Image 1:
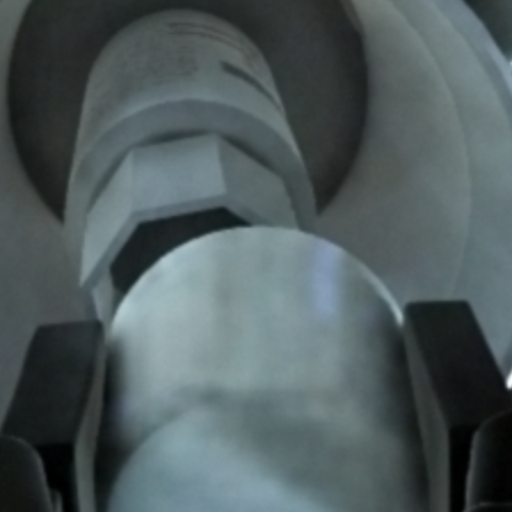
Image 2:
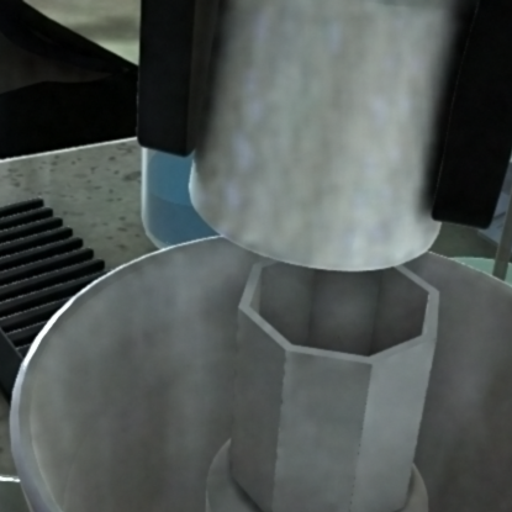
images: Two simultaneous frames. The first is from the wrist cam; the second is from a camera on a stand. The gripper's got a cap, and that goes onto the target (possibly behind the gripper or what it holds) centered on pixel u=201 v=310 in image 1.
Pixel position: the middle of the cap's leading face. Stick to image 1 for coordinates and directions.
(258, 360)

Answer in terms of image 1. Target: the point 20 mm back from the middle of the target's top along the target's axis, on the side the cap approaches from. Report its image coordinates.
(208, 371)

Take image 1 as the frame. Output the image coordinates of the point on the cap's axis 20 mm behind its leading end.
(260, 451)

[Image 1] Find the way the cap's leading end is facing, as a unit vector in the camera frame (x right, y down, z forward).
[-0.03, -0.48, 0.88]

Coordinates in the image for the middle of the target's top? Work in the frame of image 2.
(340, 299)

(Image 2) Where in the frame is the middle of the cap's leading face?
(311, 215)

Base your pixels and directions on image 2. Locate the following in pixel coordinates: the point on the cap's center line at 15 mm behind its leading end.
(331, 112)

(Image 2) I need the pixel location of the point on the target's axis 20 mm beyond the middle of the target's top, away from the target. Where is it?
(355, 172)

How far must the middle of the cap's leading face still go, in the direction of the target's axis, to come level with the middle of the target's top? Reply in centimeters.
1.07 cm

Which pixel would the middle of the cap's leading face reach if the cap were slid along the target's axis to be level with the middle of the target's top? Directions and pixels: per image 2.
(304, 280)

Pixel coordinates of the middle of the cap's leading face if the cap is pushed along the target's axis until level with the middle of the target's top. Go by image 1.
(251, 329)

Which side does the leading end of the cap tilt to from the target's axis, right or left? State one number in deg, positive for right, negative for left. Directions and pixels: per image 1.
4

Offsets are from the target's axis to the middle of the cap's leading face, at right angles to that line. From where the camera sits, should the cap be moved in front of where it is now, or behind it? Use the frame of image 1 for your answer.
in front

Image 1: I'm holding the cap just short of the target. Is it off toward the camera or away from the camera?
It's off away from the camera.

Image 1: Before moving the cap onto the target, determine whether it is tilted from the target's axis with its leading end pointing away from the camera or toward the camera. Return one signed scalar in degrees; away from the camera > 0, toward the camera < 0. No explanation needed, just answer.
-6

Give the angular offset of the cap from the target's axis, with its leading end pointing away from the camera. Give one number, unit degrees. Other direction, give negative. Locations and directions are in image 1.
-6
